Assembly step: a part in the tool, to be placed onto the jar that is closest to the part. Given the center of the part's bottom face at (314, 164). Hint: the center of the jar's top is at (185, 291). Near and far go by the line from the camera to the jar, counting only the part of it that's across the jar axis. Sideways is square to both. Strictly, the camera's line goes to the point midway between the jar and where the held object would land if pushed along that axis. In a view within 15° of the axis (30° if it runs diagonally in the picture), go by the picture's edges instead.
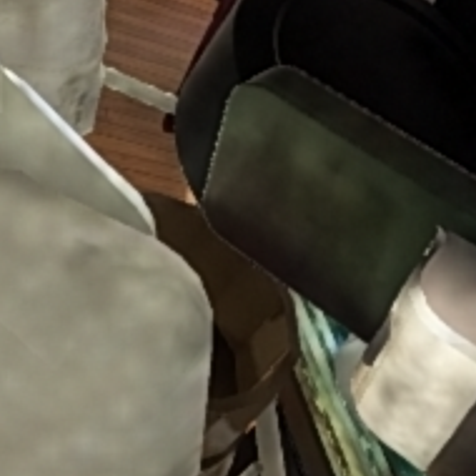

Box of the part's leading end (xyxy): [174, 44, 442, 305]
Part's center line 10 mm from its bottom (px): (352, 123)
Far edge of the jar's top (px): (235, 226)
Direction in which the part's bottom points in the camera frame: [-0.40, 0.51, 0.76]
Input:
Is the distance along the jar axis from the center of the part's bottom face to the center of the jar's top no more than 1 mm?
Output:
No
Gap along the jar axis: 20.3 mm
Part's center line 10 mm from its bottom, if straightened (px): (353, 114)
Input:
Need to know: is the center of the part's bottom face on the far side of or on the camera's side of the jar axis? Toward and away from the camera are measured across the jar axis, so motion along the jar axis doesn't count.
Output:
Far side
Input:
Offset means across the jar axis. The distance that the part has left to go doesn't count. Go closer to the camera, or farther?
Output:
Closer.
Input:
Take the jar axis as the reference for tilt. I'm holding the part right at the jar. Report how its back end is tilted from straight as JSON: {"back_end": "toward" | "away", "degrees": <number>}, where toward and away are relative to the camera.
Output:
{"back_end": "toward", "degrees": 11}
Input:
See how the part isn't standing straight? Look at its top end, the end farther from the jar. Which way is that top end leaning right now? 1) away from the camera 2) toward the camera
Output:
2
